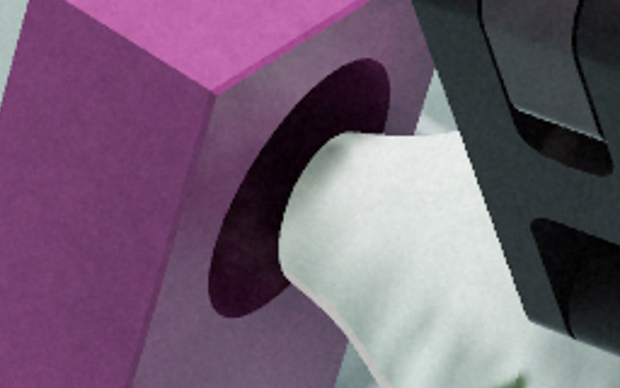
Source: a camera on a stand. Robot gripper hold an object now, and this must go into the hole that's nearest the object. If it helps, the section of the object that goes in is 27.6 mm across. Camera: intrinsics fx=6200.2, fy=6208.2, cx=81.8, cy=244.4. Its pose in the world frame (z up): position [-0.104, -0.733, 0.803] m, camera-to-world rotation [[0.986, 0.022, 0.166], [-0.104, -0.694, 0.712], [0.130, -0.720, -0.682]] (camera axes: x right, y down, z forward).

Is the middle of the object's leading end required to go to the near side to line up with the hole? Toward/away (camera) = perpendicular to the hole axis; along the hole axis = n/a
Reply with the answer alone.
yes
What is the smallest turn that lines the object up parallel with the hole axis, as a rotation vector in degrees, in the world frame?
[7, 7, -2]
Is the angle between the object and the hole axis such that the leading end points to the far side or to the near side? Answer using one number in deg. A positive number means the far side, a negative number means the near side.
6
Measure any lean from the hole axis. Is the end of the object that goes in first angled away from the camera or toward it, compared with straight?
away
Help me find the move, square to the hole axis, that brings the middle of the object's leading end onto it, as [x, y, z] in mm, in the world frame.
[-1.2, -1.2, 2.4]
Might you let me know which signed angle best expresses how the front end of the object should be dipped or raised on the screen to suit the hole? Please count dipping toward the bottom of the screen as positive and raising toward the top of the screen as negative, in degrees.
-8°
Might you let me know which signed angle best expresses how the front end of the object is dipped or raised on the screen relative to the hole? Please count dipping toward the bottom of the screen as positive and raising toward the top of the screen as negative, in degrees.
+8°
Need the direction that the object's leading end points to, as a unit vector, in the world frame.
[-0.73, 0.67, -0.17]
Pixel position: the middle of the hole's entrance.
[300, 189]
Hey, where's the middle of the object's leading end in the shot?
[318, 205]
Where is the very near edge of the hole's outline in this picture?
[254, 160]
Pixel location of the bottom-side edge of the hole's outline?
[220, 316]
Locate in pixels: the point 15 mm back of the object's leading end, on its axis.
[438, 256]
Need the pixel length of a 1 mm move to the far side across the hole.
3.4
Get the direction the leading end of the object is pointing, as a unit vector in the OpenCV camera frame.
[-0.81, -0.35, 0.47]
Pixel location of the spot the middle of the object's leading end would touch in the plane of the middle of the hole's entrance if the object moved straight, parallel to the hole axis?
[306, 197]
